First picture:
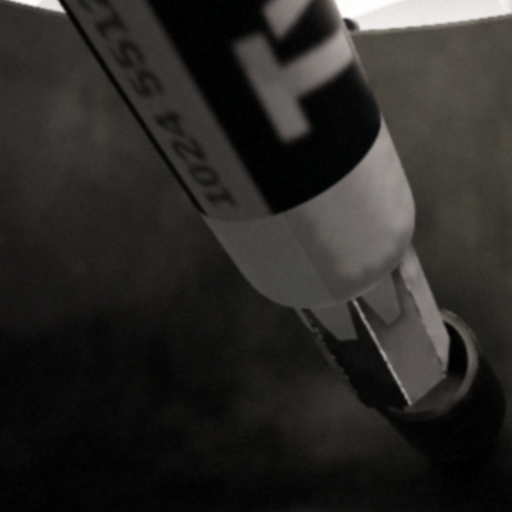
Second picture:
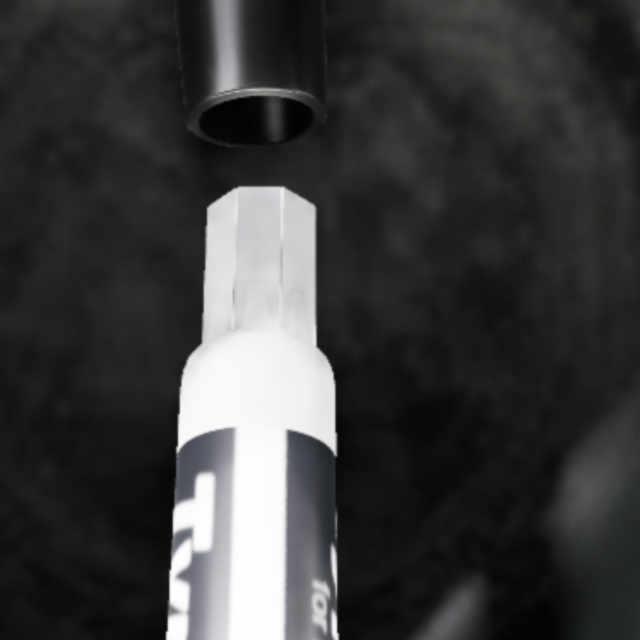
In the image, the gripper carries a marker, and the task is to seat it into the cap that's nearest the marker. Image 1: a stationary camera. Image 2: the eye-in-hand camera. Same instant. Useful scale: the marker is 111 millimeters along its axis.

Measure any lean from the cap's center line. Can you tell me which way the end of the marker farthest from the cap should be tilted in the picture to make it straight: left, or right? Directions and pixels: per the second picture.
Right
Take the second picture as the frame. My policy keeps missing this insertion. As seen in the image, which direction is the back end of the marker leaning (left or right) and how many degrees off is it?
Left, 4 degrees
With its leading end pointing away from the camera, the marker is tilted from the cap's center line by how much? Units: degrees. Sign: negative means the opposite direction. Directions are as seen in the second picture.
16
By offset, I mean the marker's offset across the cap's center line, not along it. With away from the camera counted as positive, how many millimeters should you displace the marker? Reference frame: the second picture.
-3.1 mm
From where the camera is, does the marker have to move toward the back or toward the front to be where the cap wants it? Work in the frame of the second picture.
front
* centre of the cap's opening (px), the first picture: [417, 362]
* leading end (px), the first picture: [395, 360]
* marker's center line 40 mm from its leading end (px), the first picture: [230, 49]
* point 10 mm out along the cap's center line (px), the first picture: [398, 336]
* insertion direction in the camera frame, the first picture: [0.33, 0.43, 0.84]
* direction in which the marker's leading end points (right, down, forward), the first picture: [0.36, 0.65, 0.67]
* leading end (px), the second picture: [262, 219]
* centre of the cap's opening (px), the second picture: [256, 120]
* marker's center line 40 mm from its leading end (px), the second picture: [254, 544]
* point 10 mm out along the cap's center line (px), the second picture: [261, 206]
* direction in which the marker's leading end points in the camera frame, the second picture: [0.02, -0.94, 0.34]
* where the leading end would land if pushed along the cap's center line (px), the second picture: [257, 131]
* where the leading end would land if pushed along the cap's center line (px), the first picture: [416, 385]
